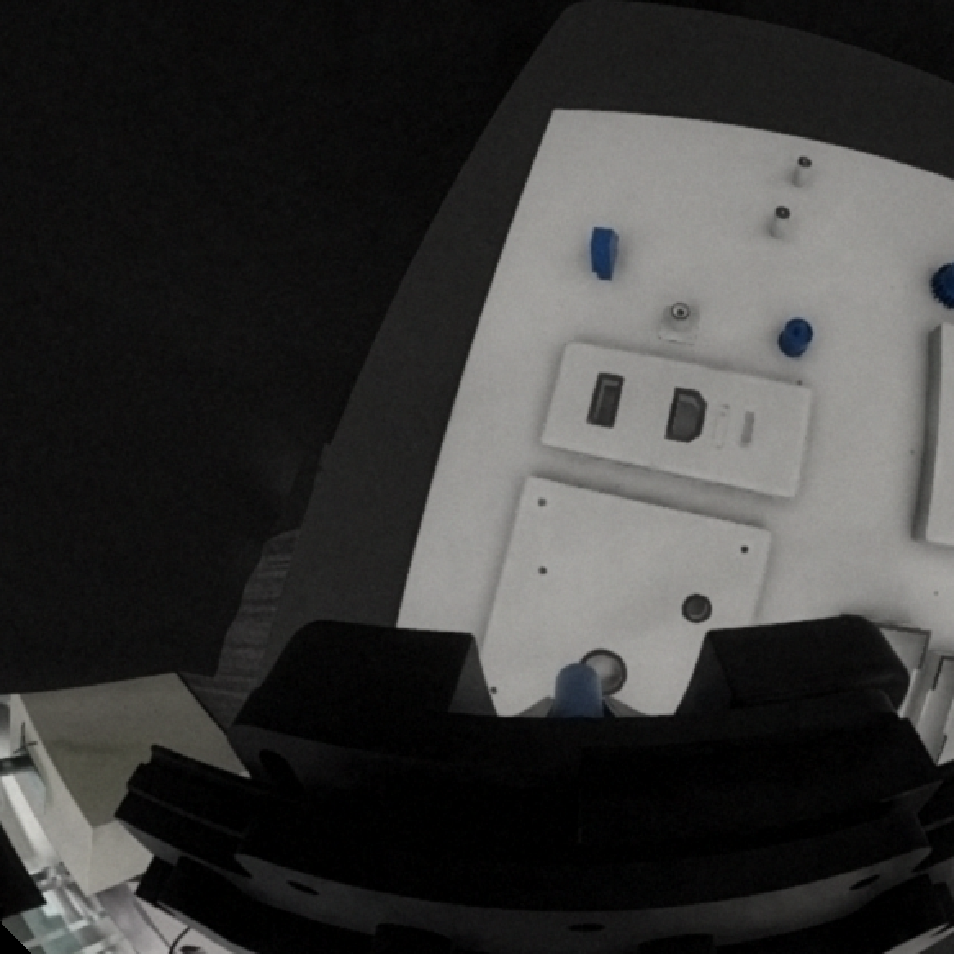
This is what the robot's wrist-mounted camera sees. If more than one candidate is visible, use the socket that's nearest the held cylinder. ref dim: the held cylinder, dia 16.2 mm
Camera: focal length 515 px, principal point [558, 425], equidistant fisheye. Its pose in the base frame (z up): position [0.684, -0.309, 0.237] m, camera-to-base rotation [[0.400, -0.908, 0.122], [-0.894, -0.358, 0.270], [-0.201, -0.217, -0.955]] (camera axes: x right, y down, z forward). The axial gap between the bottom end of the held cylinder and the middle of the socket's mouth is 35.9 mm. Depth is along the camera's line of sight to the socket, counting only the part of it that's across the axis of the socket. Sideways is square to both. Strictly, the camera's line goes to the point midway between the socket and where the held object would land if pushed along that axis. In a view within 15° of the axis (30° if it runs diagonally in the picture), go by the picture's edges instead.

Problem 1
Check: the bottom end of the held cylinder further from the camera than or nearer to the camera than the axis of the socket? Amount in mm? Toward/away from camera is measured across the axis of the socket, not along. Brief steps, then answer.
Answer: Leading end at [577, 682], socket at [602, 673]
Gap along the axis ≈ 35.9 mm
Pushed straight in, it lands at [591, 660]
Its miss has a component of 6.4 px nearer to the camera
Scale that way ≈ 2.18 px/mm
Offset = 6.4 / 2.18 = 2.9 mm
So: Nearer, 2.9 mm
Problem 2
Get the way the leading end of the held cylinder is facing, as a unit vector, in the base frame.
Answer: [0.00, 0.19, -0.98]
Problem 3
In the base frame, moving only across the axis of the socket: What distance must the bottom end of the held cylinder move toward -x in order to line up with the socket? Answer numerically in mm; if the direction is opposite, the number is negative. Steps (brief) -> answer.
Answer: Move to the right ≈ 6.7 mm, along [-0.05, -1.00, 0.00]
Move further from the camera ≈ 2.9 mm, along [-1.00, 0.05, 0.00]
x: 6.7 × -0.05 + 2.9 × -1.0 = -3.2 mm
So: 3.2
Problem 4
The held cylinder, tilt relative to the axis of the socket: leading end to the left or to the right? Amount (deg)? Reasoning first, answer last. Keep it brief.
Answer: Leading end at [577, 682]
30 mm back along its center line: [578, 714]
If it were straight, that would be at [561, 707]
The difference has a component of 17.9 px to the right
At about 3.2 px/mm, that's 17.9 / 3.2 = 5.6 mm
Its back end leans asin(5.6 / 30) = 11° that way, so its leading end points to the left
So: Left, 11 degrees
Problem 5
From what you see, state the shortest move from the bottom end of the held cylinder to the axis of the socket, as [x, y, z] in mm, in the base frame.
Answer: [-3.2, -6.5, 0.0]
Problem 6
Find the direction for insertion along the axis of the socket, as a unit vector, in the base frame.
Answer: [0.00, 0.00, -1.00]
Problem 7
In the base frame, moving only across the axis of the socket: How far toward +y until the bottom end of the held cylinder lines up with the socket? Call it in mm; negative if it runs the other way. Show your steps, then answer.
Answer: Move to the right ≈ 6.7 mm, along [-0.05, -1.00, 0.00]
Move further from the camera ≈ 2.9 mm, along [-1.00, 0.05, 0.00]
y: 6.7 × -1.0 + 2.9 × 0.05 = -6.6 mm
So: -6.6
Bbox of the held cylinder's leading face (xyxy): [555, 662, 599, 702]
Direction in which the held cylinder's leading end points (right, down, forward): [0.03, 0.15, 0.99]
